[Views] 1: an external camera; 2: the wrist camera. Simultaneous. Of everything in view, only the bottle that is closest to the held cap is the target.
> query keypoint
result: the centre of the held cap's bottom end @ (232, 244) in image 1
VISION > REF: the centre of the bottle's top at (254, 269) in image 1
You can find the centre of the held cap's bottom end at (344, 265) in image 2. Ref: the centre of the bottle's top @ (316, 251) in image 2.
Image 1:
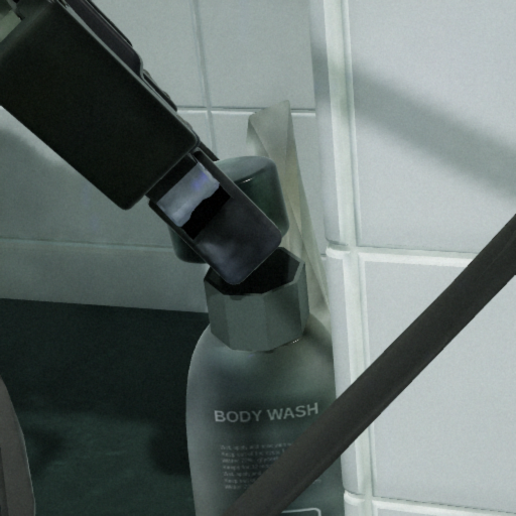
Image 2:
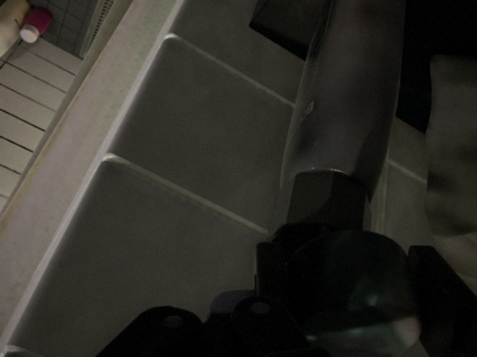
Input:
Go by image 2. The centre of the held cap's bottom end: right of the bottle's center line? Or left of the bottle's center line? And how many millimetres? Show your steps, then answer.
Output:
Leading end at (344, 265), bottle at (316, 251)
Gap along the axis ≈ 5.5 mm
Pushed straight on, it lands at (346, 249)
Its miss has a component of 29.1 px right
Scale that way ≈ 3.33 px/mm
Offset = 29.1 / 3.33 = 8.7 mm
Answer: right, 8.7 mm

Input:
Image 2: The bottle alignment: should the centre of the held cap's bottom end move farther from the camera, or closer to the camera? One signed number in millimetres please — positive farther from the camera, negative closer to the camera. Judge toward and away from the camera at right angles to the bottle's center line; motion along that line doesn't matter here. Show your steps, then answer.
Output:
Image 2: leading end at (344, 265), bottle at (316, 251)
Image 1: leading end at (232, 244), bottle at (254, 269)
Let g be the gap along the axis, d the offset away from image 2's camera, and s the offset to the right in image 2
s ≈ 8.8 mm
In image 2 it looks 2.6 mm out along the axis: 0.85 g + 0.53 d - 0.02 s = 2.6
In image 1 it looks -5.7 mm across the axis (right is positive): 0.97 d - 0.23 s = -5.7
Solving: g = 5.6 mm, d = -3.8 mm
Answer: 3.8

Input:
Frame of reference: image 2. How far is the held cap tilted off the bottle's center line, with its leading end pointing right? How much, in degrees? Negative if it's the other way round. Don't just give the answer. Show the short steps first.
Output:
Leading end at (344, 265)
20 mm back along its center line: (354, 327)
If it were straight, that would be at (337, 328)
The difference has a component of 16.6 px right
At about 3.79 px/mm, that's 16.6 / 3.79 = 4.4 mm
Its tail end leans asin(4.4 / 20) = 13° that way, so its leading end points left
Answer: -13

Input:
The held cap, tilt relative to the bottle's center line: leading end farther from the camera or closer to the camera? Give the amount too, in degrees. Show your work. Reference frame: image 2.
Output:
Leading end at (344, 265)
20 mm back along its center line: (354, 327)
If it were straight, that would be at (337, 328)
The difference has a component of 2.2 px closer to the camera
At about 1.6 px/mm, that's 2.2 / 1.6 = 1.4 mm
Its tail end leans asin(1.4 / 20) = 4° that way, so its leading end points farther from the camera
Answer: farther, 4°
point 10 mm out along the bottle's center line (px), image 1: (250, 241)
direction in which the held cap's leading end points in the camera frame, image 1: [0.22, 0.92, 0.31]
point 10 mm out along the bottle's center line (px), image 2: (312, 279)
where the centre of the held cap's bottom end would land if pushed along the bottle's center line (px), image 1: (234, 259)

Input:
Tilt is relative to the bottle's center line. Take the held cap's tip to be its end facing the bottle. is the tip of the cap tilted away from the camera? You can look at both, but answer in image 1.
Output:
no

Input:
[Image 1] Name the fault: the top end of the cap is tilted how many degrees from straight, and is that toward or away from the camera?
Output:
12 degrees away from the camera
